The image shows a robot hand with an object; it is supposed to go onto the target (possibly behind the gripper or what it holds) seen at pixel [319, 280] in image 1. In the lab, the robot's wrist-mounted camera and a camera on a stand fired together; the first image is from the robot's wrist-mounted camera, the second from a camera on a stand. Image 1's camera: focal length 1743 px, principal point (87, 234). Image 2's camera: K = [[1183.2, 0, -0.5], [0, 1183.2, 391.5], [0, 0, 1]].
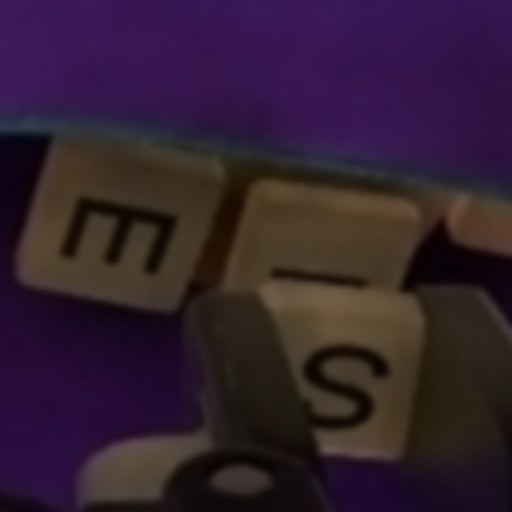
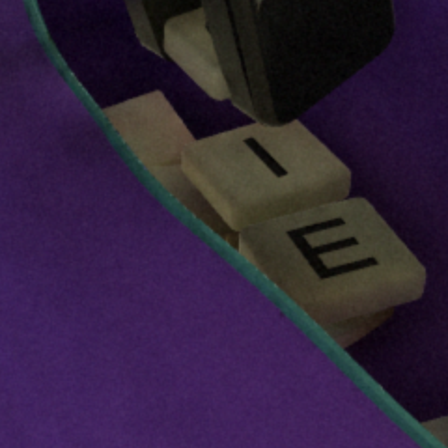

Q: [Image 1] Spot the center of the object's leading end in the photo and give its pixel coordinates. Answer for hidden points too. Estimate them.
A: (332, 355)
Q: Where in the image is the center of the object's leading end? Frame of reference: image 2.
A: (246, 56)
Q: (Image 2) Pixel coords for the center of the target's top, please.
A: (264, 156)
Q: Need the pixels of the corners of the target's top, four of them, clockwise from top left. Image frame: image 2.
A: (177, 143), (290, 107), (356, 170), (235, 209)
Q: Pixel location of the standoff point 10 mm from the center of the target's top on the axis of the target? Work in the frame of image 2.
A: (266, 96)
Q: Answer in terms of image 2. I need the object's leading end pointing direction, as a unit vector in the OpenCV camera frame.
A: [0.08, 0.73, 0.68]
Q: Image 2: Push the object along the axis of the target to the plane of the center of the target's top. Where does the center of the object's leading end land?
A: (244, 175)
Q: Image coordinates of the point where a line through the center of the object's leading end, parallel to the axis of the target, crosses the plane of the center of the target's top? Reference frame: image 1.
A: (305, 243)
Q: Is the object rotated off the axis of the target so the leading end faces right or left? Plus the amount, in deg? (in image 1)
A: 1° right
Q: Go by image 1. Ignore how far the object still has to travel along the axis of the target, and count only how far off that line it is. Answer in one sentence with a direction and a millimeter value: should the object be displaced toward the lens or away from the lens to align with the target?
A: It should be displaced 5 mm away from the lens.
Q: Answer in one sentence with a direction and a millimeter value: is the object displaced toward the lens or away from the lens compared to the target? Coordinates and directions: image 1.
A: It is displaced 5 mm toward the lens.
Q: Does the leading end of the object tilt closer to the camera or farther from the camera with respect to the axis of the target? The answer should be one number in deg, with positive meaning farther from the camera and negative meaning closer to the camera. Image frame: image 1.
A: -3
